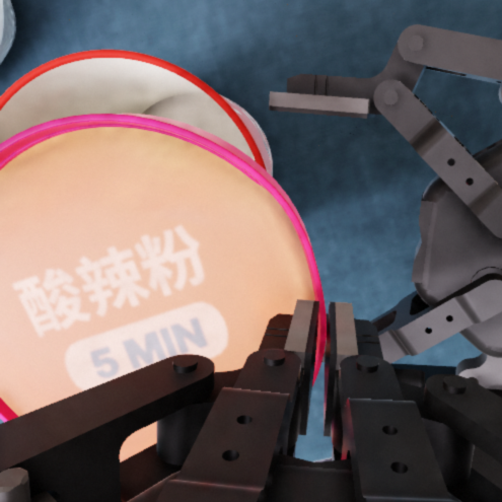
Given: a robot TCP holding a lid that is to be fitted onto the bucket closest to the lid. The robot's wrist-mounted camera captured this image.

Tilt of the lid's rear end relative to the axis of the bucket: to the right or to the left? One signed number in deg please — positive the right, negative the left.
+0.4

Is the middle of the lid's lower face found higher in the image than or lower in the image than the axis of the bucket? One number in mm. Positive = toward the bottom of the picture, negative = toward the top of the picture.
+24.9

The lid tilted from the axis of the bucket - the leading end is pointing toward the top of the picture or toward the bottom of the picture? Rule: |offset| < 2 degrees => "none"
none

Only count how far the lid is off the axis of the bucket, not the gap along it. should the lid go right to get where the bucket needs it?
no

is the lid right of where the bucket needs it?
yes

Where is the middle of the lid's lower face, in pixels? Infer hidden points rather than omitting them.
x=144, y=303

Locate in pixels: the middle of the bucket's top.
x=119, y=214

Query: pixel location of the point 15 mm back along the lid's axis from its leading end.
x=126, y=321

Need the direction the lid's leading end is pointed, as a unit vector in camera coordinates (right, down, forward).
[0.01, -0.24, 0.97]

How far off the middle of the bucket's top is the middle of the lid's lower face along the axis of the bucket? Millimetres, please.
22.2 mm

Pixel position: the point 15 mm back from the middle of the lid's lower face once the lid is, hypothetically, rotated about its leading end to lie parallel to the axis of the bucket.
x=126, y=322

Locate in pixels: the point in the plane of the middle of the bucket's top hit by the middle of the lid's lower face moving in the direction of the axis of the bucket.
x=165, y=280
